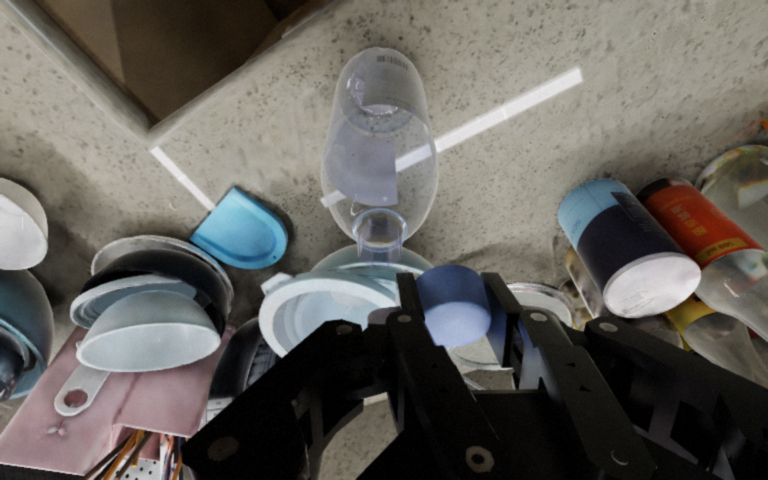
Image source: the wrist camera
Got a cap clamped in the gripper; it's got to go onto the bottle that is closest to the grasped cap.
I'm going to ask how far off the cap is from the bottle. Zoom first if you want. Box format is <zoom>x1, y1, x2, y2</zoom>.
<zoom>330, 130, 570, 370</zoom>
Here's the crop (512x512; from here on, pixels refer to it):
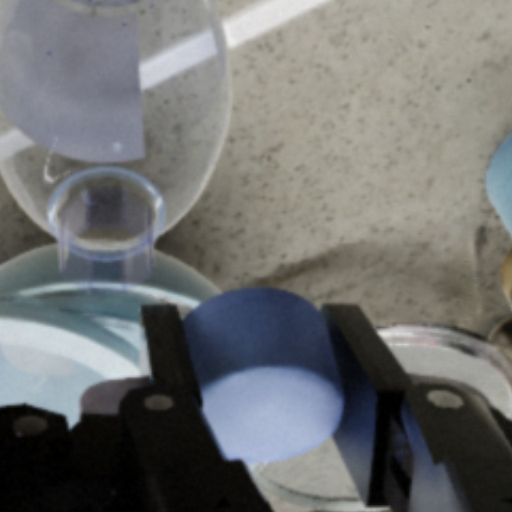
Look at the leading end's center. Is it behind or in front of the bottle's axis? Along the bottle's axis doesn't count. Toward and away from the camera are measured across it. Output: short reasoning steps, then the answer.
Leading end at [249, 341], bottle at [106, 260]
Gap along the axis ≈ 41.1 mm
Pushed straight on, it lands at [226, 212]
Its miss has a component of 37.5 px toward the viewer
Scale that way ≈ 3.22 px/mm
Offset = 37.5 / 3.22 = 11.6 mm
Final answer: In front
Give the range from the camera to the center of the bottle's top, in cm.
20.9 cm
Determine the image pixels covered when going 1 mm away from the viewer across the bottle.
3.1
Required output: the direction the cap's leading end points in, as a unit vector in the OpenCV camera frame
[-0.01, -0.65, 0.76]
